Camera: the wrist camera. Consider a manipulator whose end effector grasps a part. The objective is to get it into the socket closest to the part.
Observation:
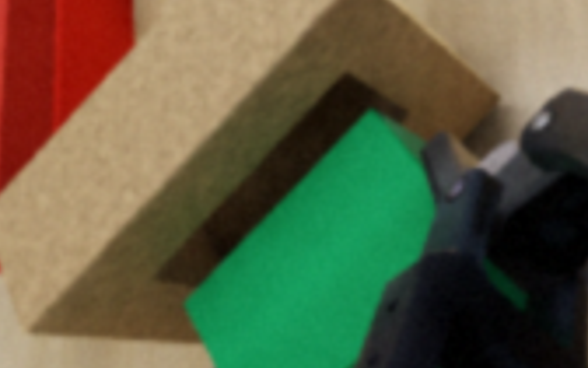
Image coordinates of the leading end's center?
(311, 218)
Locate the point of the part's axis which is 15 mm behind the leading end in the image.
(344, 266)
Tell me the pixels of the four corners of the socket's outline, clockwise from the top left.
(345, 70), (410, 112), (239, 293), (149, 280)
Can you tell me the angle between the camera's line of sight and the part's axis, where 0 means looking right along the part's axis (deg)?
62°
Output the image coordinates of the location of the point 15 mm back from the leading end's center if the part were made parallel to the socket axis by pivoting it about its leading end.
(344, 265)
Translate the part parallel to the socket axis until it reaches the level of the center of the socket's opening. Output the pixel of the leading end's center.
(300, 202)
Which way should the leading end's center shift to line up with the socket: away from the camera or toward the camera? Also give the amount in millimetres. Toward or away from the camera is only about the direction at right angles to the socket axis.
toward, 7.9 mm
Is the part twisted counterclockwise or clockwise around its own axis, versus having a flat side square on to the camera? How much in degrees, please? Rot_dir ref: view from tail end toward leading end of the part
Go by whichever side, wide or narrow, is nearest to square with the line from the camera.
counterclockwise, 19°
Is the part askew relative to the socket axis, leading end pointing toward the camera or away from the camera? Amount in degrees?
toward, 1°
